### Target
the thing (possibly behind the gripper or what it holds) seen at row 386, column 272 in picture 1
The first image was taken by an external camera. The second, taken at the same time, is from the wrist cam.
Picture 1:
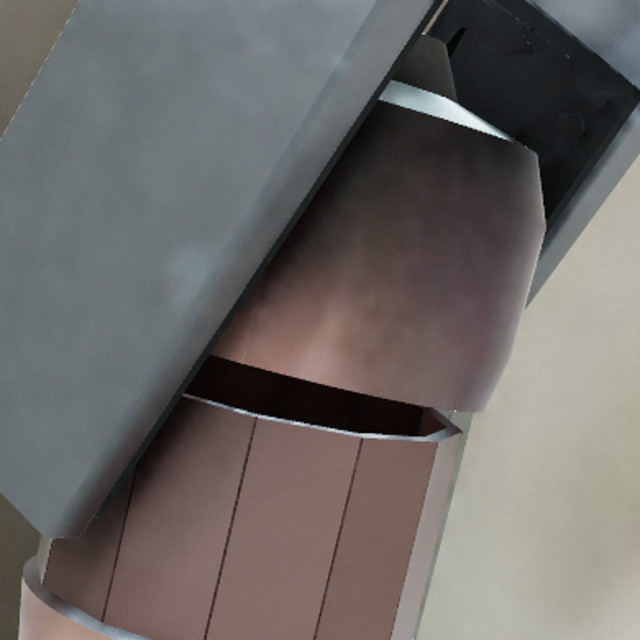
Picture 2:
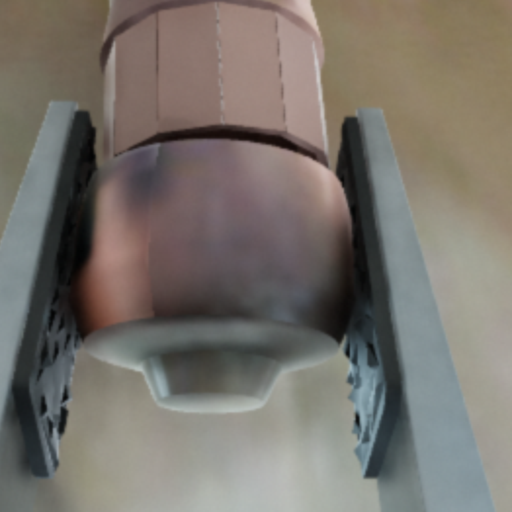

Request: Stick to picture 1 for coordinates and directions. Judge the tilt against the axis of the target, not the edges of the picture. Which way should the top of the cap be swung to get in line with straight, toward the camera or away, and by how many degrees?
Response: Toward the camera, 4°

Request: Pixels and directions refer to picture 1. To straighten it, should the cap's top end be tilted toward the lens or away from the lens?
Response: Toward the lens, 4 degrees.

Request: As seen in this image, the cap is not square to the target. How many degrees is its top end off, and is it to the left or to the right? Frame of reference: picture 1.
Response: 2 degrees, to the right

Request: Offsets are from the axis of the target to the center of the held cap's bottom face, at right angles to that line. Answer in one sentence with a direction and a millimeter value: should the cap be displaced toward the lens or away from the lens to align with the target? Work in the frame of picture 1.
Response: It should be displaced 0.6 mm toward the lens.
